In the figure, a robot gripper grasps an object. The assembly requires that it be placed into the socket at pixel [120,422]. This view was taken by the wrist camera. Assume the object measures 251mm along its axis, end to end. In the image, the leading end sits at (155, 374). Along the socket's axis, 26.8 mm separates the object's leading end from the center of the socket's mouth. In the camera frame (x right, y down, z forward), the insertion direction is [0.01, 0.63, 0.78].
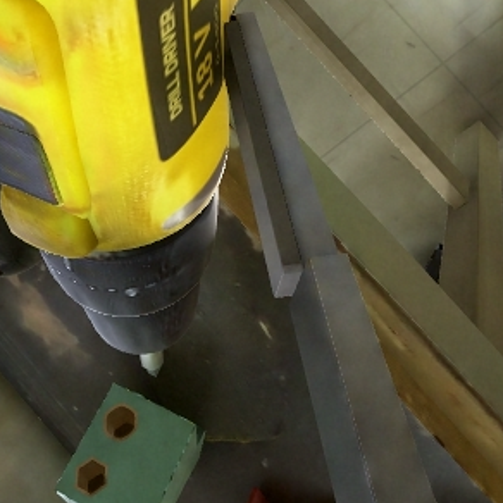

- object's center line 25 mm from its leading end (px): (151, 354)
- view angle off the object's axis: 19.5°
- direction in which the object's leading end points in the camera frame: [0.02, 0.63, 0.78]
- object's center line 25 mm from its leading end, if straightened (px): (151, 354)
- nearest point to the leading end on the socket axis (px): (113, 404)
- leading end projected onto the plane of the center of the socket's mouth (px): (158, 393)

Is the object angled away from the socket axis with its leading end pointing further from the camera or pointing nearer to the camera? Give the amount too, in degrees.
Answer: 0.3° nearer

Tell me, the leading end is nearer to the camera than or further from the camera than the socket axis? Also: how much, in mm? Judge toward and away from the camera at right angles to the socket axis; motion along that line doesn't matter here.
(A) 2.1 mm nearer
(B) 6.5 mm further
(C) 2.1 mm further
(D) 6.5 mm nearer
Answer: B
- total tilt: 0.5°
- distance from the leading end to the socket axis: 21.6 mm
